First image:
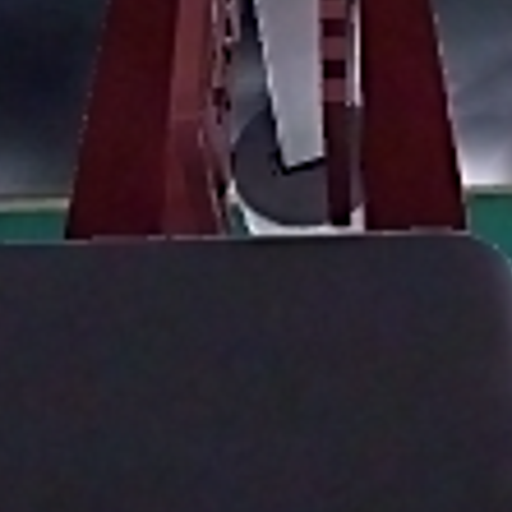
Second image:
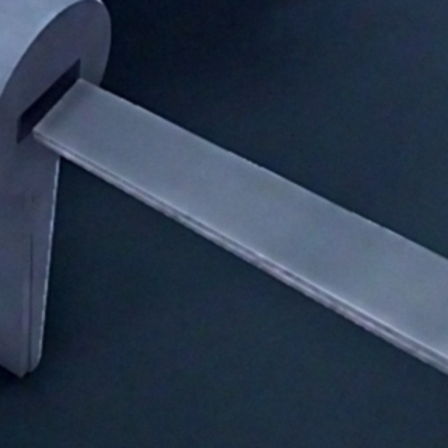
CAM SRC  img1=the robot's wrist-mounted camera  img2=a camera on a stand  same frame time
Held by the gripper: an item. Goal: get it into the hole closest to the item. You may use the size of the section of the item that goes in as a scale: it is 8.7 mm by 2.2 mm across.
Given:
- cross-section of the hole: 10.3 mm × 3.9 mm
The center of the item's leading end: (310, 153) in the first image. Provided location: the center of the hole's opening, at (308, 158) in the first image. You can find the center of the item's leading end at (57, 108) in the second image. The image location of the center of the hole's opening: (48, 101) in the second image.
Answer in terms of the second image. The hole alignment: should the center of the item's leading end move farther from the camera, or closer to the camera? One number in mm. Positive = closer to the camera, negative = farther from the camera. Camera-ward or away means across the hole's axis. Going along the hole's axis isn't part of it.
-0.5
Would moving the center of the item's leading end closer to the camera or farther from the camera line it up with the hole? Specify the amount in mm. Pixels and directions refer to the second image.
0.5 mm farther
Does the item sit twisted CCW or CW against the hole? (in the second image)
It sits twisted 11° CCW.
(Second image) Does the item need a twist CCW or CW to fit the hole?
It needs an 11° twist CW.
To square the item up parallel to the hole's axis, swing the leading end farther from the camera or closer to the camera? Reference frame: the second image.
closer
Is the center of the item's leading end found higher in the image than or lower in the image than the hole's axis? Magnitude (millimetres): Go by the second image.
0.3 mm lower
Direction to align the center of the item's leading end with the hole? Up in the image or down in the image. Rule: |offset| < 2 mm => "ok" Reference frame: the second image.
ok
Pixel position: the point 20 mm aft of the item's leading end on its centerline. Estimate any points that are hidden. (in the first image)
(304, 84)
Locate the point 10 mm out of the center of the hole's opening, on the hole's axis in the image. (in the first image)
(299, 123)
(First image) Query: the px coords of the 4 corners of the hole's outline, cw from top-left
(272, 153), (339, 140), (343, 162), (276, 175)
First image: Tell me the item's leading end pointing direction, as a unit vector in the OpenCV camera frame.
[-0.03, 0.51, 0.86]
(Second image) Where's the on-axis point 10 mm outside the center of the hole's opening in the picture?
(127, 141)
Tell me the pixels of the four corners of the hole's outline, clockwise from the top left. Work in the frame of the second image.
(20, 115), (77, 61), (75, 86), (19, 141)
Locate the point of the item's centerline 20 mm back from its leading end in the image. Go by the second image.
(215, 194)
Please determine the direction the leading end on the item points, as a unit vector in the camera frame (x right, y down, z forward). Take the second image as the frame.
[-0.71, -0.48, 0.52]
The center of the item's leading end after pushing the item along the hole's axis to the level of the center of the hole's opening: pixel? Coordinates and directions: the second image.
(46, 102)
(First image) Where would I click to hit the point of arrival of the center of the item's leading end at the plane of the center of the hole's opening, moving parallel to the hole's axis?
(311, 158)
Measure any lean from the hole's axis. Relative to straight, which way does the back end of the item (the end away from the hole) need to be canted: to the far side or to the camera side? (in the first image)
Far side
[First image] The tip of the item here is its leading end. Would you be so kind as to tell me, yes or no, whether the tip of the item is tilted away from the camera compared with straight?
Yes
